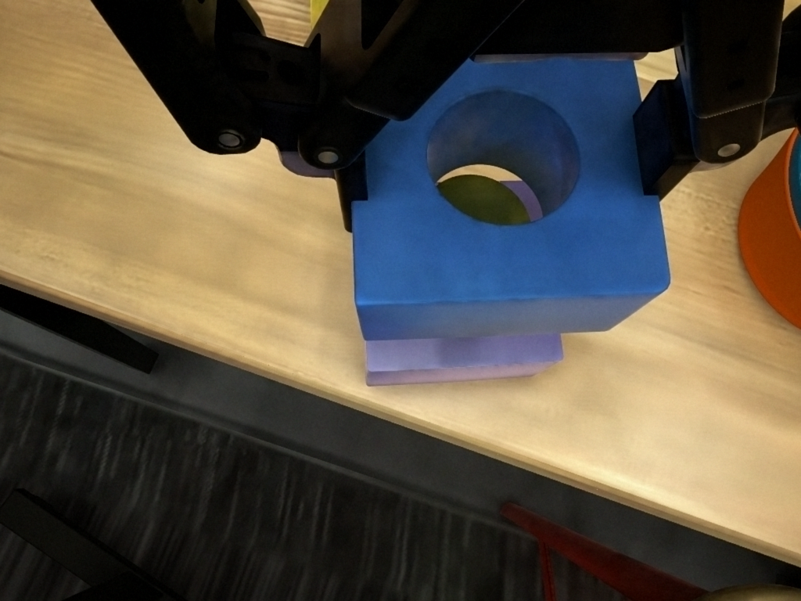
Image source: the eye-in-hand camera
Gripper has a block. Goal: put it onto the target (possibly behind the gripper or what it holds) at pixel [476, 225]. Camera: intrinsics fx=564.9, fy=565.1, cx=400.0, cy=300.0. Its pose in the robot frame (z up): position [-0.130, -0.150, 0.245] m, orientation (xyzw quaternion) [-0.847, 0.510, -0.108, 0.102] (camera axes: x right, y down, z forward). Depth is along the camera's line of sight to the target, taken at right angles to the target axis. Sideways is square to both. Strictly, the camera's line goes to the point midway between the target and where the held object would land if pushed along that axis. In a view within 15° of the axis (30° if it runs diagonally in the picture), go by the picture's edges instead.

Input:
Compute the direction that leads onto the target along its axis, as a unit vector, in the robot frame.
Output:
[0.00, 0.00, -1.00]
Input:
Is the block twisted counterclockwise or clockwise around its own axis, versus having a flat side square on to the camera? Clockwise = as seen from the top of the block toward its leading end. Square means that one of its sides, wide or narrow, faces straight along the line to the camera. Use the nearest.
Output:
counterclockwise
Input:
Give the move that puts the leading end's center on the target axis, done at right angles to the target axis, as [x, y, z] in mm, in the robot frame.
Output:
[1.7, 0.3, 0.0]
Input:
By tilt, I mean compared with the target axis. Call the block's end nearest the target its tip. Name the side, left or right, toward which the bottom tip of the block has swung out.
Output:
right
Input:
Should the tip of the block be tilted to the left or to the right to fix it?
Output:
The tip should be tilted to the left.
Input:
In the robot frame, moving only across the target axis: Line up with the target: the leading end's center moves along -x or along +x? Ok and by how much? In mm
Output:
+x, 1.7 mm
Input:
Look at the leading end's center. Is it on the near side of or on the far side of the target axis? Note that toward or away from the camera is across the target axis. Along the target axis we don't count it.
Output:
near side
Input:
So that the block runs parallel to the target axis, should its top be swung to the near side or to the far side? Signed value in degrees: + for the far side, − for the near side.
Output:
1.9
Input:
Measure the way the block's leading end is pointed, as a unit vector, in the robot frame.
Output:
[0.03, -0.06, -1.00]
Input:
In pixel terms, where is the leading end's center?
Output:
(480, 218)
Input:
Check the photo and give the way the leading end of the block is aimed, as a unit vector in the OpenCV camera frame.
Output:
[-0.01, 0.28, 0.96]
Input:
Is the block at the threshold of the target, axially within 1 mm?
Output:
no
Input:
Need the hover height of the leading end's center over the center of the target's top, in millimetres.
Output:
8.8 mm
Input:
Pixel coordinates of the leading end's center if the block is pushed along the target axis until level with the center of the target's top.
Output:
(474, 230)
